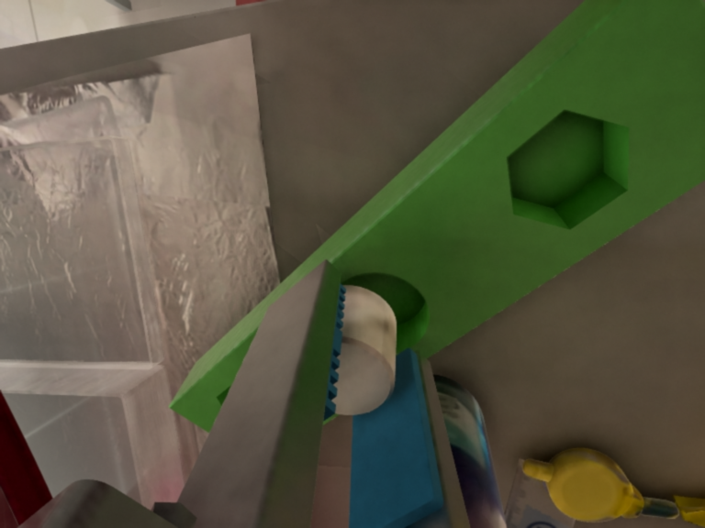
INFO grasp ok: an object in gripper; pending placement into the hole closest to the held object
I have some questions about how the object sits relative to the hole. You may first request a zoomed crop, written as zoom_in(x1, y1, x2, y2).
zoom_in(220, 150, 520, 450)
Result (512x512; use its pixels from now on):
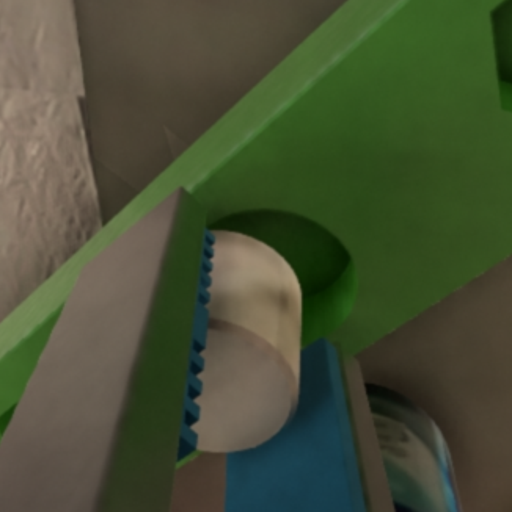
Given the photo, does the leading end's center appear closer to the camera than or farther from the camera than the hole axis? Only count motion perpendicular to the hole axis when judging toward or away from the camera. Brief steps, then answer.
Leading end at [224, 295], hole at [269, 282]
Gap along the axis ≈ 3.4 mm
Pushed straight in, it lands at [226, 283]
Its miss has a component of 6.9 px farther from the camera
Scale that way ≈ 4.49 px/mm
Offset = 6.9 / 4.49 = 1.5 mm
Final answer: Farther
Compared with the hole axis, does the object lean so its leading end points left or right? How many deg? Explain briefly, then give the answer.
Leading end at [224, 295]
20 mm back along its center line: [208, 378]
If it were straight, that would be at [209, 378]
The difference has a component of 0.6 px left
At about 6.69 px/mm, that's 0.6 / 6.69 = 0.1 mm
Its rear end leans asin(0.1 / 20) = 0° that way
Final answer: 0°
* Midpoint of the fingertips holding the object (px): [223, 319]
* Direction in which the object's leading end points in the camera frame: [0.11, -0.50, 0.86]
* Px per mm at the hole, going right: 5.7
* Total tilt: 0°
